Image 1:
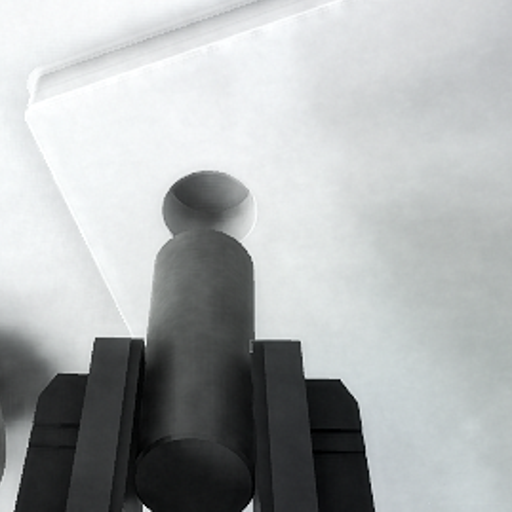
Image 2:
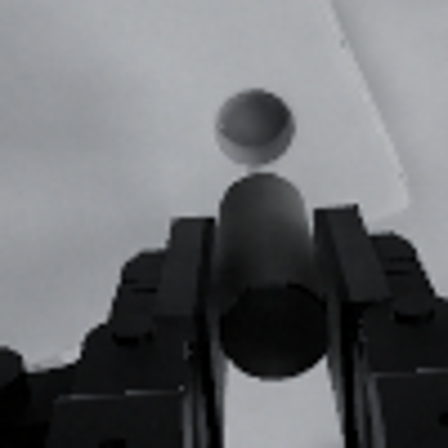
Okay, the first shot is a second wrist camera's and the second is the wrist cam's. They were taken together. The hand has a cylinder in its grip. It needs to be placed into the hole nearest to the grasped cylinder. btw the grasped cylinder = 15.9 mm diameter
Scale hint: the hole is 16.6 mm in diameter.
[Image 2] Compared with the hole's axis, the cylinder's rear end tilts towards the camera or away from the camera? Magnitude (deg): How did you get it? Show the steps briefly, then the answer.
If it were straight, the cylinder would be seen about 21° from end-on
It's seen about 20° from end-on
Its rear end leans 21 - 20 = 1° towards the camera, so its leading end points away from the camera
Answer: towards, 1°
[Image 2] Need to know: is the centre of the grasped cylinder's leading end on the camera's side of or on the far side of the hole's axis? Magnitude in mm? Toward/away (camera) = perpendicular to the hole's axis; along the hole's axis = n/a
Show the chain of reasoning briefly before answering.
Image 2: leading end at [262, 212], hole at [253, 128]
Image 1: leading end at [203, 269], hole at [209, 211]
Let g be the gap along the axis, d the offset away from image 2's camera, and s the offset to the right in image 2
s ≈ -0.2 mm
In image 2 it looks 15.6 mm out along the axis: 0.28 g + 0.96 d = 15.6
In image 1 it looks 9.3 mm out along the axis: 0.51 g - 0.85 d + 0.07 s = 9.3
Solving: g = 30.5 mm, d = 7.4 mm
Answer: far side, 7.4 mm
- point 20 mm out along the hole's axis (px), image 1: [206, 272]
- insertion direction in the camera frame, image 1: [0.12, -0.46, 0.88]
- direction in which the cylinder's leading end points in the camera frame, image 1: [0.12, -0.47, 0.87]
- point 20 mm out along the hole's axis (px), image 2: [257, 157]
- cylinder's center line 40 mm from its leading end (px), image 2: [272, 305]
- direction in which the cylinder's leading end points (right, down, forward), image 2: [-0.04, -0.28, 0.96]
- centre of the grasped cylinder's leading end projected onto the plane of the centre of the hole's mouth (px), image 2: [256, 161]
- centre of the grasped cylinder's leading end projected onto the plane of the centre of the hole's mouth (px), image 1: [208, 176]
